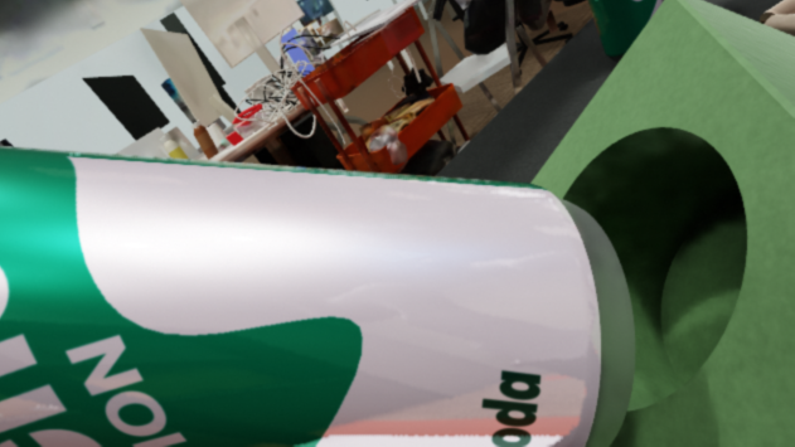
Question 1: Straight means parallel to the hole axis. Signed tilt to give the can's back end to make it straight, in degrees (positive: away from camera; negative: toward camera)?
-2.4°
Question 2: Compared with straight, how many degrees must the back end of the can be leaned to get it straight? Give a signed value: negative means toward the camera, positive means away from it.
-2.4°
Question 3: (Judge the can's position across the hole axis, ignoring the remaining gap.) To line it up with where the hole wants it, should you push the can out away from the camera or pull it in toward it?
Push out
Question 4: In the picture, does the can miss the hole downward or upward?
It misses downward in the picture.
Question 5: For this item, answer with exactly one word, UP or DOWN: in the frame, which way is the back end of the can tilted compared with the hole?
DOWN
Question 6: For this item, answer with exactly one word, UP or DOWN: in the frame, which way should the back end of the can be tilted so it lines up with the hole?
UP
